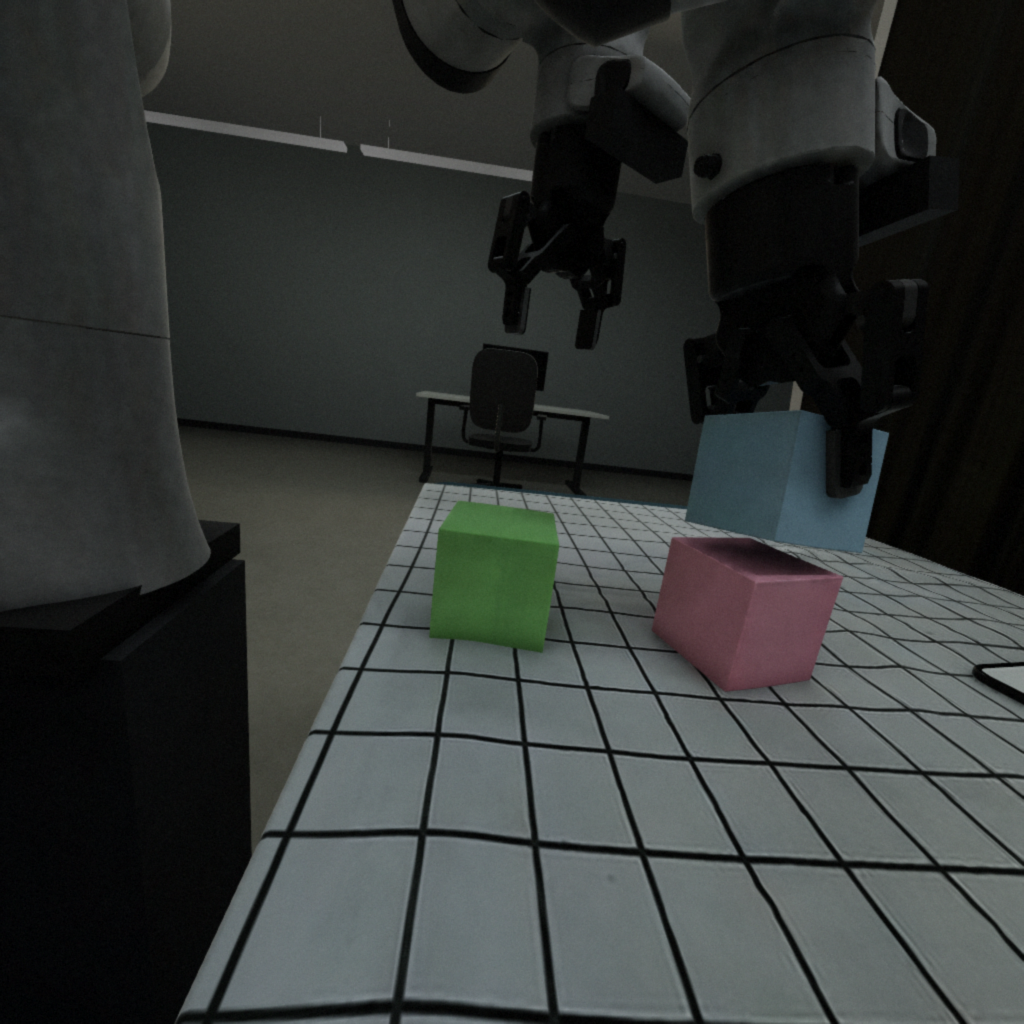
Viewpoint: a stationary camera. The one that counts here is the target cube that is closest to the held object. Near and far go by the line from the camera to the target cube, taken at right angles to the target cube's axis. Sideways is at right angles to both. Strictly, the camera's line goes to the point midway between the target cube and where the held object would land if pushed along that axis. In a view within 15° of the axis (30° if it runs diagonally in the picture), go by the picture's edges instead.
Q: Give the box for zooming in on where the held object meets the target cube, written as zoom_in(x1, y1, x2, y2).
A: zoom_in(590, 340, 960, 710)
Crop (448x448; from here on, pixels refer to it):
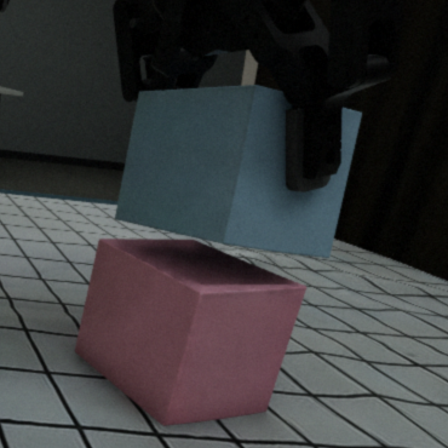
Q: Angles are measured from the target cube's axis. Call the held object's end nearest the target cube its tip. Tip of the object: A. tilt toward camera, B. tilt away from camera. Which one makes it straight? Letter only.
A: B
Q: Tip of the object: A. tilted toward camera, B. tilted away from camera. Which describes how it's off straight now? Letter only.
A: A
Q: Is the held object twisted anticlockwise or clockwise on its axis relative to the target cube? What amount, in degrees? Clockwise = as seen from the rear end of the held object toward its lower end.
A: 0°
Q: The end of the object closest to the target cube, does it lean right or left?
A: It leans right.
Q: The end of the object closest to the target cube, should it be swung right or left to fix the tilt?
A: It should be swung left.
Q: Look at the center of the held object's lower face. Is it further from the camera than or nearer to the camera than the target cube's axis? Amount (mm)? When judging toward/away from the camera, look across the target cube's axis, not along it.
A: Can't tell exactly from this view: somewhere between 1.0 mm nearer and 10.0 mm further. I'd look again from closer, or from another side.
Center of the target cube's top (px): [196, 261]
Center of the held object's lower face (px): [215, 238]
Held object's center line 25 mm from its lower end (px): [225, 190]
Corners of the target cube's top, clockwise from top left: [97, 238], [193, 238], [309, 287], [201, 291]
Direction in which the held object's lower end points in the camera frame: [-0.15, 0.98, 0.09]
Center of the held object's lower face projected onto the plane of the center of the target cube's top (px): [208, 261]
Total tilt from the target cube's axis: 9°
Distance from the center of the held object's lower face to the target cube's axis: 7.3 mm
